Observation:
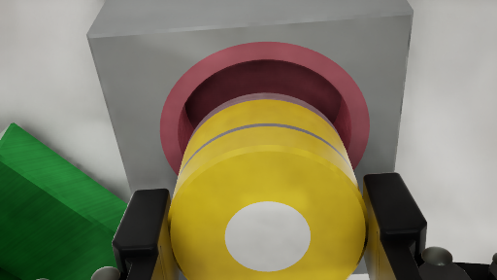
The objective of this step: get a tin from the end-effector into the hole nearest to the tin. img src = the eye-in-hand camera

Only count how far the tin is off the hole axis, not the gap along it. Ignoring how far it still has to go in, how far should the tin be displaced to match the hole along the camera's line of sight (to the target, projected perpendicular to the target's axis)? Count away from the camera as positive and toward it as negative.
-3.5 mm
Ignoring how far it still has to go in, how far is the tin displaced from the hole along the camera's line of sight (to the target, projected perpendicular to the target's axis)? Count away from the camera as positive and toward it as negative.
+3.5 mm
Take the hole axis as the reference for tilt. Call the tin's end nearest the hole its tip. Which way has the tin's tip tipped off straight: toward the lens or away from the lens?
Away from the lens, by 11°.
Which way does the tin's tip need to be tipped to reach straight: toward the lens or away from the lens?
Toward the lens, by 11°.
